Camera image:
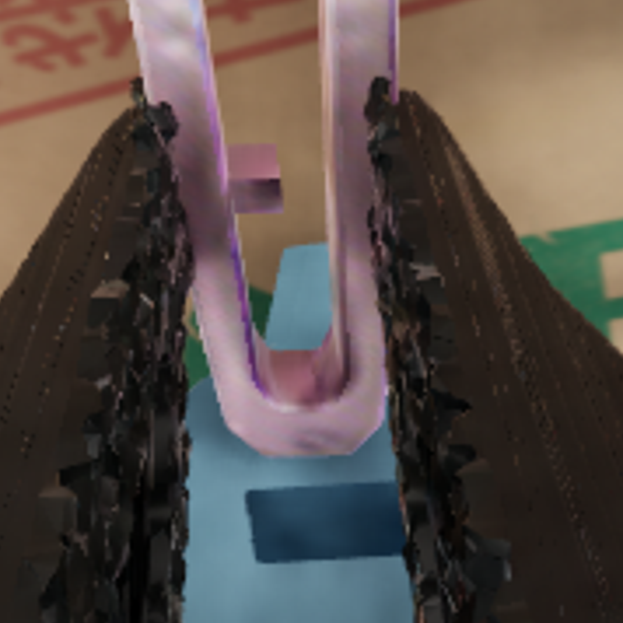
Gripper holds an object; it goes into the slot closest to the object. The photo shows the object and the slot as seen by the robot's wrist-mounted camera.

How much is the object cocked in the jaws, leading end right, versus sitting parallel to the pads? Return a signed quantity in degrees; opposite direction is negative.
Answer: +0.4

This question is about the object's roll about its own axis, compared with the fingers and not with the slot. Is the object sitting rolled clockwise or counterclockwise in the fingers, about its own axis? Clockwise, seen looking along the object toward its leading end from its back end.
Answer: Clockwise

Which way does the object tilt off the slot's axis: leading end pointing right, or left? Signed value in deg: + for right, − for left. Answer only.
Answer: +0.7

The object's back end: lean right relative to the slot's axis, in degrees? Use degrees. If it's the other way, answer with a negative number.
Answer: -0.7

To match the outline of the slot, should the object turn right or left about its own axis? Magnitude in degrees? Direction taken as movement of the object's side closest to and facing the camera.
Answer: 2.4° right

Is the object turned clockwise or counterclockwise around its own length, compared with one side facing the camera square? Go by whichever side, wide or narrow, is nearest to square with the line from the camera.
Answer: Clockwise

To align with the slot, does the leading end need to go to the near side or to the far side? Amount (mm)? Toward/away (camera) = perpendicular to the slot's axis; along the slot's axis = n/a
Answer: 11.2 mm to the near side

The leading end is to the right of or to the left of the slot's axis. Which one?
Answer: Left

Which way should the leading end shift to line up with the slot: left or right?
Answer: Right
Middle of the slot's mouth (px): (340, 521)
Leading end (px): (304, 428)
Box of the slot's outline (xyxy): [244, 480, 439, 563]
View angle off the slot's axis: 27.3°

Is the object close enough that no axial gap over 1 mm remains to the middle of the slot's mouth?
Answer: Yes
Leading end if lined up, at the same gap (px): (339, 519)
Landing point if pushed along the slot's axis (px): (304, 430)
